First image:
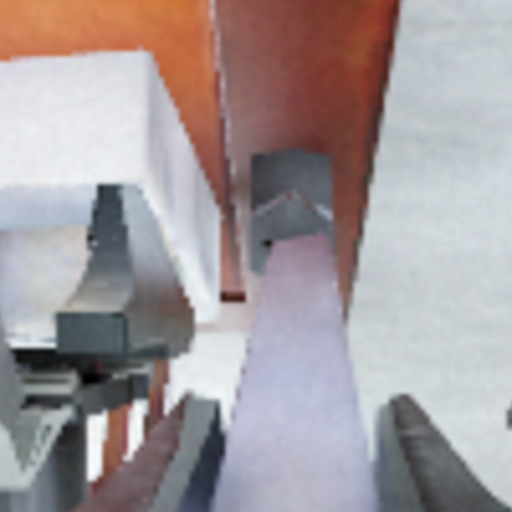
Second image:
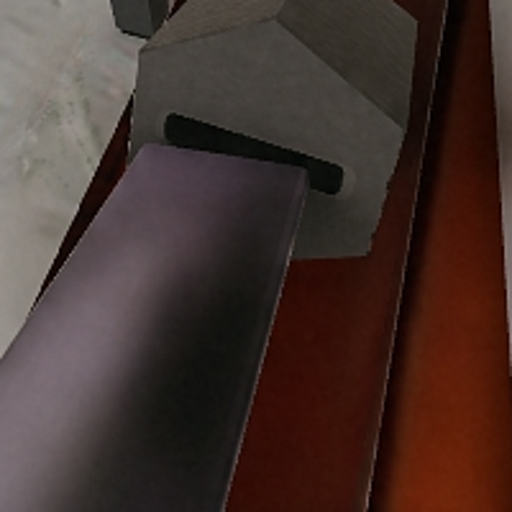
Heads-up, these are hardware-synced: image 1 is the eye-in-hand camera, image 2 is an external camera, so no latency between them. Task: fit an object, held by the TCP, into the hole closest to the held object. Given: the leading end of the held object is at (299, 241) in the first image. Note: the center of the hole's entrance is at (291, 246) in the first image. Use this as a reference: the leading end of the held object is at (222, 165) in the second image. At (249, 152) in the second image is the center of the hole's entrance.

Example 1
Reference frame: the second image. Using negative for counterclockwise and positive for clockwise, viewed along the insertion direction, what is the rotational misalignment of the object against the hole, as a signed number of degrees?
-11°
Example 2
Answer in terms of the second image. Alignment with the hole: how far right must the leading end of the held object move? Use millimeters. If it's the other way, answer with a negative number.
2
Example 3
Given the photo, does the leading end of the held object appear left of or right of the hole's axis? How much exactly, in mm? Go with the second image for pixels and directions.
Left, 2 mm
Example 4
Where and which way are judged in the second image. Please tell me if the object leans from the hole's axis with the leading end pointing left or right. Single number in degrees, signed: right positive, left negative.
-1
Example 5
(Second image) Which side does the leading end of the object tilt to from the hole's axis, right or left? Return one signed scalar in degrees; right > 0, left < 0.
-1
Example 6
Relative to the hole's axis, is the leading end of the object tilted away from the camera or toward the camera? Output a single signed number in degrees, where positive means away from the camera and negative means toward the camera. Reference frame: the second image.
-1
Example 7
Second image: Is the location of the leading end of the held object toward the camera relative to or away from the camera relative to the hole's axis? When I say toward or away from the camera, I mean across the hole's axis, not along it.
Away
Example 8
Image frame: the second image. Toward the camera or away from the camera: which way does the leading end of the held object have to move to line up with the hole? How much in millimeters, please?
Toward, 2 mm
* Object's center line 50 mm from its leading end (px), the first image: (299, 259)
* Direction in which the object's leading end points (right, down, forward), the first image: [0.04, -0.21, 0.98]
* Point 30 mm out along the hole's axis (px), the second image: (155, 351)
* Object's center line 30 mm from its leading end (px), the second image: (123, 376)
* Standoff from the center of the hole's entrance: 1 mm
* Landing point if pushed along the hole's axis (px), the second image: (225, 158)
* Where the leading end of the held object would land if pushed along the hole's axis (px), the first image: (299, 241)
